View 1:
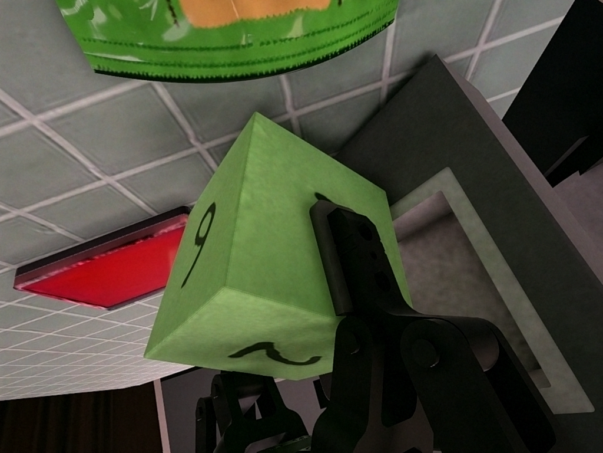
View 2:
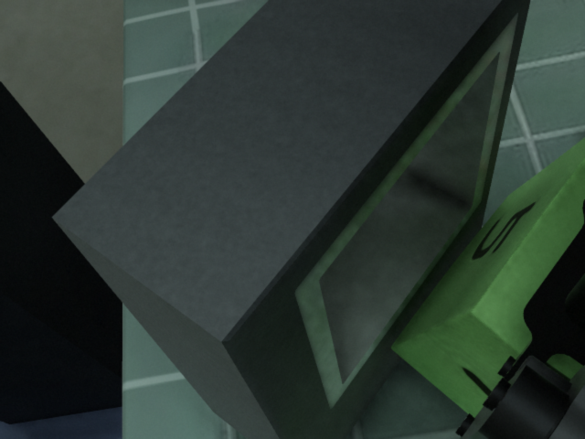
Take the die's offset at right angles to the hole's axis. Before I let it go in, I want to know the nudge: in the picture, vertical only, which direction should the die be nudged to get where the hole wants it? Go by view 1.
Down

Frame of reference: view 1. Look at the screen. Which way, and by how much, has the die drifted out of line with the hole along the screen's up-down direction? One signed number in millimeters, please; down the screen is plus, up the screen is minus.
-11.7 mm

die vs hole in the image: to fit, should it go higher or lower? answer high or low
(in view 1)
low

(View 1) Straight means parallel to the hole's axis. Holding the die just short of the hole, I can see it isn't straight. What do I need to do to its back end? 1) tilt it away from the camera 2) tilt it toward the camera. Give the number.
2

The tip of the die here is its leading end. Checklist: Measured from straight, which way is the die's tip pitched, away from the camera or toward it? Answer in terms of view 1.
The tip is pitched 2° toward the camera.

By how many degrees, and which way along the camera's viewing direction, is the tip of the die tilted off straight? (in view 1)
2° toward the camera

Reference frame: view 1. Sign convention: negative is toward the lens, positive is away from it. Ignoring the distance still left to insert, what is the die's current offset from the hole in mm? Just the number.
22.4

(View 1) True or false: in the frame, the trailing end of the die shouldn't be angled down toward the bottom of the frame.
False
